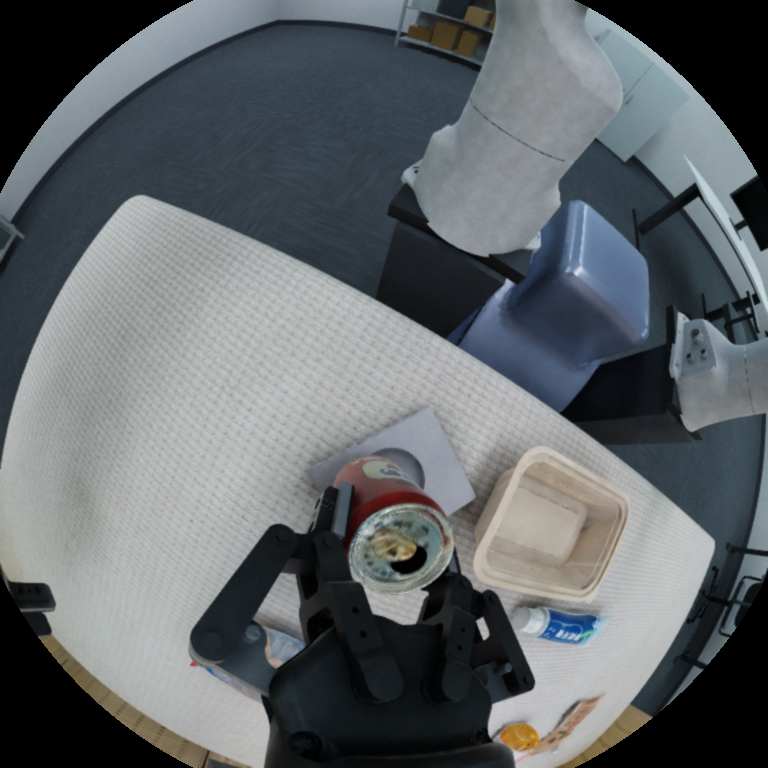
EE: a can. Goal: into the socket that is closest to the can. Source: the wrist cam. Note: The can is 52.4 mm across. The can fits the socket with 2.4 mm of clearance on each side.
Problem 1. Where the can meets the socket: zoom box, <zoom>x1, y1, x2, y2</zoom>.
<zoom>250, 410, 450, 610</zoom>
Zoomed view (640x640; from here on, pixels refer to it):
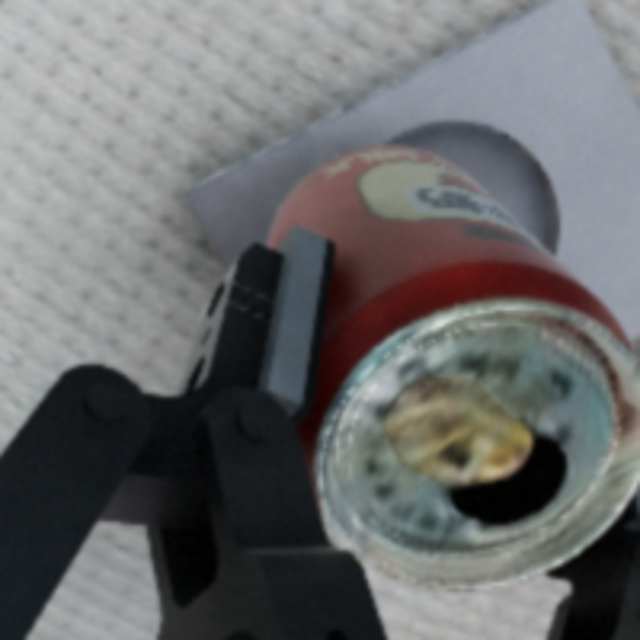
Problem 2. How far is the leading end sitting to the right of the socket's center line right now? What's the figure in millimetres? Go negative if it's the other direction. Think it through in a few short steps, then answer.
Leading end at [384, 257], socket at [452, 230]
Gap along the axis ≈ 32.8 mm
Pushed straight in, it lands at [372, 232]
Its miss has a component of 80.2 px left
Scale that way ≈ 3.89 px/mm
Offset = 80.2 / 3.89 = 20.6 mm
So: -20.6
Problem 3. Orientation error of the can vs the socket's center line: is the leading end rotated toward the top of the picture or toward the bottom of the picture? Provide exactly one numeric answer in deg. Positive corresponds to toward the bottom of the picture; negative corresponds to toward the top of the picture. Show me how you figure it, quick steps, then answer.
Leading end at [384, 257]
50 mm back along its center line: [433, 351]
If it were straight, that would be at [411, 313]
The difference has a component of 39.4 px toward the bottom of the picture
At about 5.48 px/mm, that's 39.4 / 5.48 = 7.2 mm
Its tail end leans asin(7.2 / 50) = 8° that way, so its leading end points toward the top of the picture
So: -8
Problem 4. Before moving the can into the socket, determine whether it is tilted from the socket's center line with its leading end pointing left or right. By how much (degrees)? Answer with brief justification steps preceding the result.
Leading end at [384, 257]
50 mm back along its center line: [433, 351]
If it were straight, that would be at [411, 313]
The difference has a component of 22.4 px right
At about 5.84 px/mm, that's 22.4 / 5.84 = 3.8 mm
Its tail end leans asin(3.8 / 50) = 4° that way, so its leading end points left
So: 4° left
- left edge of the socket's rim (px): [340, 232]
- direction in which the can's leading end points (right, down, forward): [-0.21, 0.01, 0.98]
